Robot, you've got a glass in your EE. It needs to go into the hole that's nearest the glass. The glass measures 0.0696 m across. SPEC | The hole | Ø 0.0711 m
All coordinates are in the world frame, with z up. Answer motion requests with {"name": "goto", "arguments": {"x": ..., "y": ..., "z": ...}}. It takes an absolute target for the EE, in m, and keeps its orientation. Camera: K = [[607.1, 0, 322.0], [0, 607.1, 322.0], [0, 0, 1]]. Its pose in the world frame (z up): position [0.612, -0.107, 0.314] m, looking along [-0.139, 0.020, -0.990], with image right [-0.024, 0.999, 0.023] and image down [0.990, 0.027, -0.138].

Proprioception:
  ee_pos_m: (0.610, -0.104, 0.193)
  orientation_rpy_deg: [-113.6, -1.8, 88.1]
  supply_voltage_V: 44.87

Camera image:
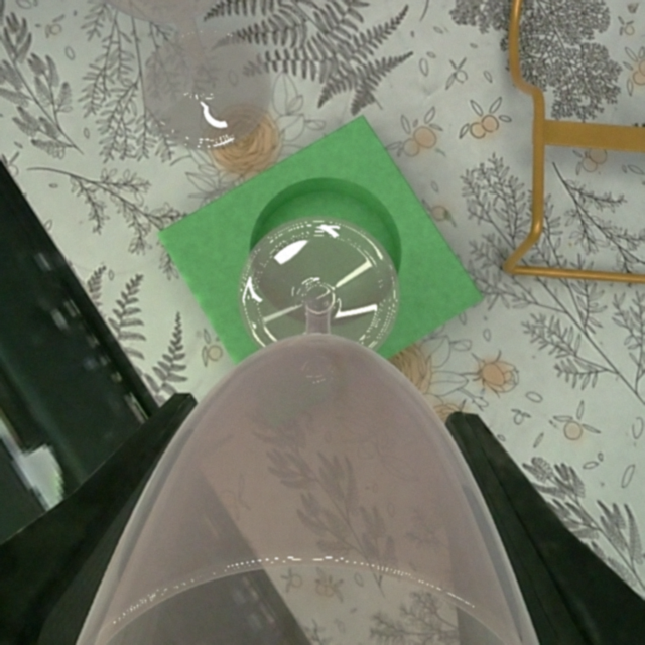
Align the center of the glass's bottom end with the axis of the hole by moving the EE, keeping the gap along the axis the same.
{"name": "goto", "arguments": {"x": 0.585, "y": -0.101, "z": 0.193}}

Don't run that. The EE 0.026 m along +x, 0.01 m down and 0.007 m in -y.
{"name": "goto", "arguments": {"x": 0.636, "y": -0.111, "z": 0.183}}
